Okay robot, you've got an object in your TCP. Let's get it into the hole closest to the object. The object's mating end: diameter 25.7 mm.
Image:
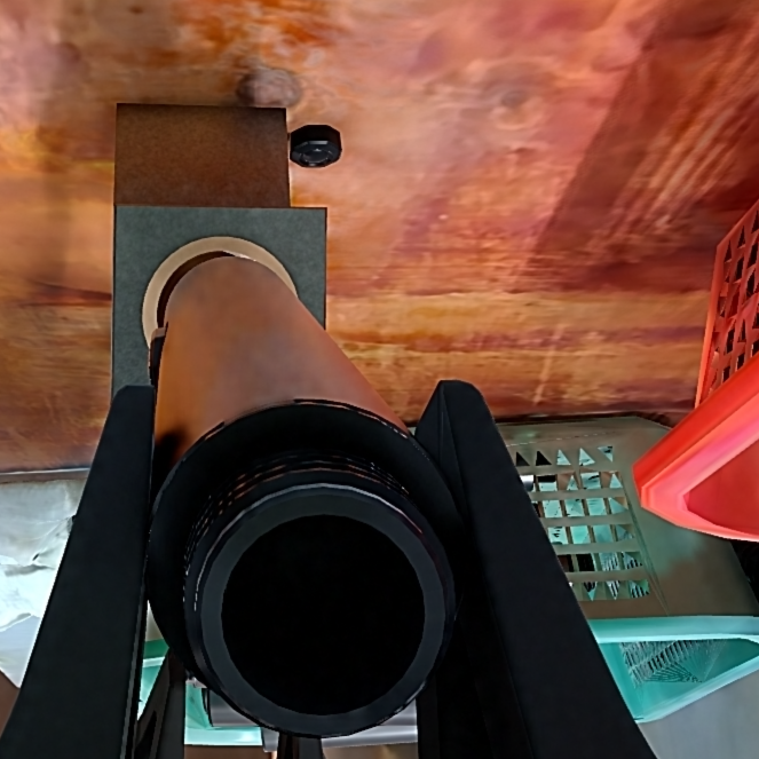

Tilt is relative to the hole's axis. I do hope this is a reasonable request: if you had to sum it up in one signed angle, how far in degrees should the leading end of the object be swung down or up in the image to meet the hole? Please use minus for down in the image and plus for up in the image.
-4°

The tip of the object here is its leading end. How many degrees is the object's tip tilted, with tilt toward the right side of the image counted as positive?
3°

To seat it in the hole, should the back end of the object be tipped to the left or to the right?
right
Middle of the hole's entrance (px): [221, 315]
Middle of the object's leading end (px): [230, 322]
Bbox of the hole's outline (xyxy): [156, 250, 285, 380]
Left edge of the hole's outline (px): [156, 315]
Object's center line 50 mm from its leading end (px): [244, 367]
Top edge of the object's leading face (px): [231, 255]
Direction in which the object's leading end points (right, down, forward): [-0.01, -0.05, 1.00]

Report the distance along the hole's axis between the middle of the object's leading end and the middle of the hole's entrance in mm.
Hard to tell from nearly end-on: probably 12 to 38 mm. A look from the side would help.
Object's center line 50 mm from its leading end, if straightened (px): [263, 345]
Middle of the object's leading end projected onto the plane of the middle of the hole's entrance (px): [220, 315]
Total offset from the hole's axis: 0 mm
